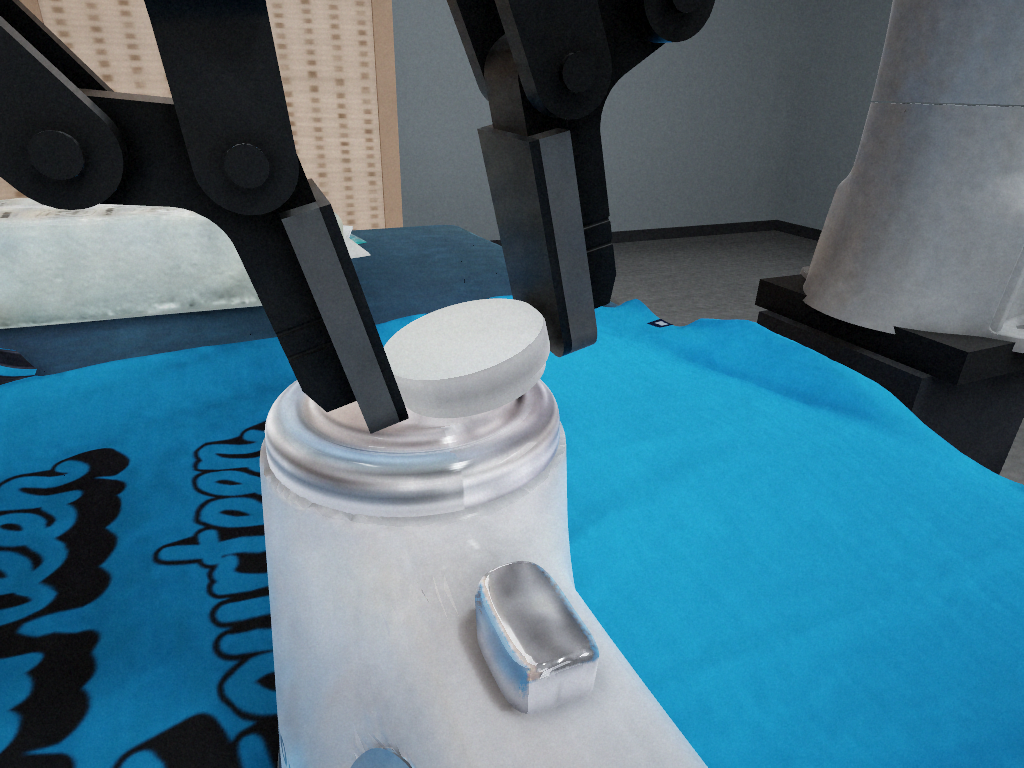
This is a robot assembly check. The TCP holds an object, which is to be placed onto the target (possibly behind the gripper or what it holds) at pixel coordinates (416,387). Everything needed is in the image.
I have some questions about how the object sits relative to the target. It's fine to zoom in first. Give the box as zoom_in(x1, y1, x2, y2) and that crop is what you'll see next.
zoom_in(220, 160, 800, 740)
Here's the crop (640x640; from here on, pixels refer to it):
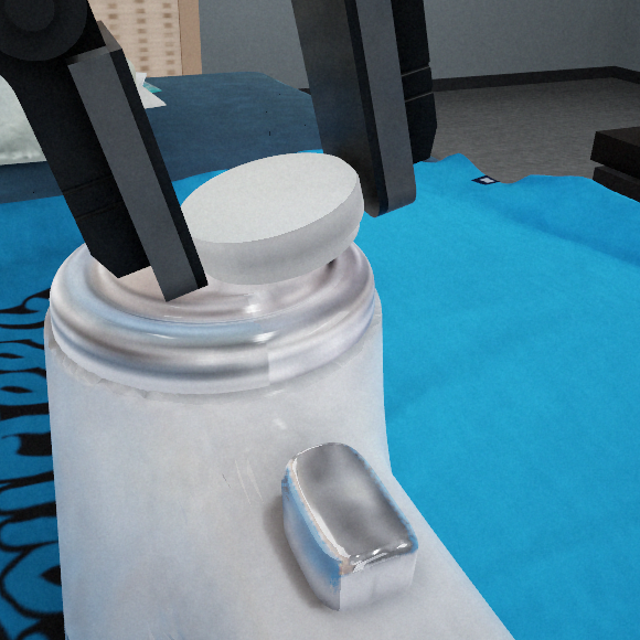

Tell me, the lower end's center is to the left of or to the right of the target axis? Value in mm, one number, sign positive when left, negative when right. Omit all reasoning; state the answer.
-11

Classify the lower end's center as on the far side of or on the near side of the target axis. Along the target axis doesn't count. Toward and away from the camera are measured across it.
near side

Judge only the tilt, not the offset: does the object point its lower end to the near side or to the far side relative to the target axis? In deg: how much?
far side, 4°

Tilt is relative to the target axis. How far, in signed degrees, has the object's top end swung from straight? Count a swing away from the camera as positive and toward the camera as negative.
-4°

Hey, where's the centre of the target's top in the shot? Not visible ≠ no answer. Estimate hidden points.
x=216, y=250

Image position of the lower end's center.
x=278, y=236

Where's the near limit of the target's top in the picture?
x=212, y=309

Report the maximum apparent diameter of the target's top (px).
233 px

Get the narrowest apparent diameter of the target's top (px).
100 px

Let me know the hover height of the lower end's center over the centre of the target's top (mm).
5 mm

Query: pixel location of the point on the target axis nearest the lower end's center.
x=215, y=226

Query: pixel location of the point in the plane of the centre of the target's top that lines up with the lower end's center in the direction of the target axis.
x=279, y=261
